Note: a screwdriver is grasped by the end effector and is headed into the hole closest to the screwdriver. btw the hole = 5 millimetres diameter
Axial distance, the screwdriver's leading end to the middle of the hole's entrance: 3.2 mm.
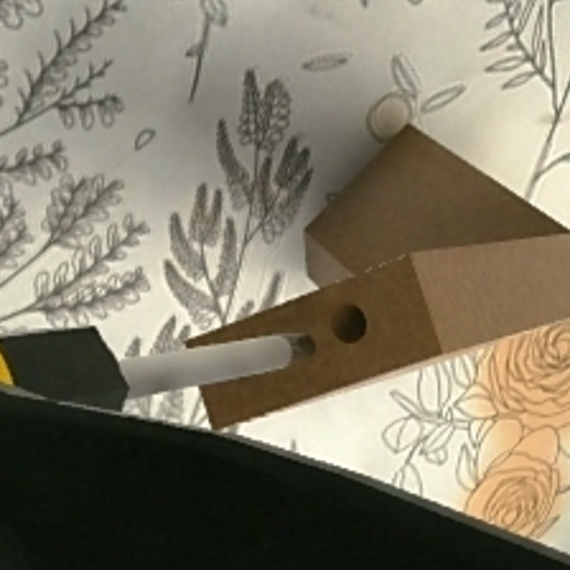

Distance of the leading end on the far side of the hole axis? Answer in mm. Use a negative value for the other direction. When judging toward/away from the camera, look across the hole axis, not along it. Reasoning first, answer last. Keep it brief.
Leading end at [313, 345], hole at [348, 323]
Gap along the axis ≈ 3.2 mm
Pushed straight in, it lands at [325, 342]
Its miss has a component of 26.3 px away from the camera
Scale that way ≈ 7.02 px/mm
Offset = 26.3 / 7.02 = 3.7 mm
=> 3.7

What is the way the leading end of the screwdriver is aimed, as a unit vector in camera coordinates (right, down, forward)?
[0.49, -0.08, 0.87]

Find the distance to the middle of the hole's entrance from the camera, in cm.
16.5 cm

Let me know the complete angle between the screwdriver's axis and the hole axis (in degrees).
2°
